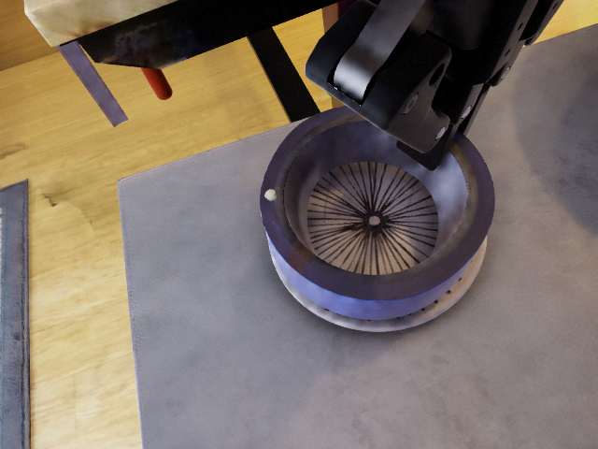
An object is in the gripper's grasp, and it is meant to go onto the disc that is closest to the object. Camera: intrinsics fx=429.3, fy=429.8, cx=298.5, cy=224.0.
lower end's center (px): (368, 215)
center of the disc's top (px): (373, 221)
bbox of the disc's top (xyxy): [268, 137, 486, 327]
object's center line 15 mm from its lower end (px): (368, 199)
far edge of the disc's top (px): (373, 137)
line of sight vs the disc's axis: 29°
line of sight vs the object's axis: 28°
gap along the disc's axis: 8.4 mm
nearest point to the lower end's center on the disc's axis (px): (373, 212)
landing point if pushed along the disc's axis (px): (368, 224)
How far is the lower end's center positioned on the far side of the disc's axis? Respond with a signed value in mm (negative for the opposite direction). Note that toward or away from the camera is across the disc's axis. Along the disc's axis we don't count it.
-1.7
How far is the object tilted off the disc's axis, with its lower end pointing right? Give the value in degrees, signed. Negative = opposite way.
-1
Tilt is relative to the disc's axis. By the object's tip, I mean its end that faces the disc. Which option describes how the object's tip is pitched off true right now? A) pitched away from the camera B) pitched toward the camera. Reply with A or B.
A
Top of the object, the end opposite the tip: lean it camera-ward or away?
Away
